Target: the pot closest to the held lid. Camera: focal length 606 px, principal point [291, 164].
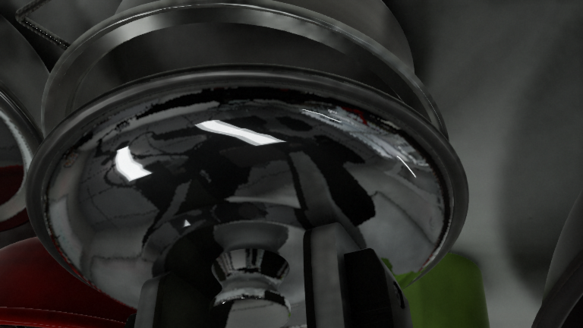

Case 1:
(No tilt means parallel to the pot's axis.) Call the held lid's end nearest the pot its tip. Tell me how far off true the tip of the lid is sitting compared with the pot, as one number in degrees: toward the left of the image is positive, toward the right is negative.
6°
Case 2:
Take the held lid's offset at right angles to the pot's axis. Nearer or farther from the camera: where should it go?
farther
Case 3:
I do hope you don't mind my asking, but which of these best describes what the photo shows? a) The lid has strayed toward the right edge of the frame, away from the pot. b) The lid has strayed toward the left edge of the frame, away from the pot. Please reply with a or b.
a
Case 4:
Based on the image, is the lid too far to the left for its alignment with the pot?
No
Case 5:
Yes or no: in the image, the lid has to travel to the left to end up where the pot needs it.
Yes
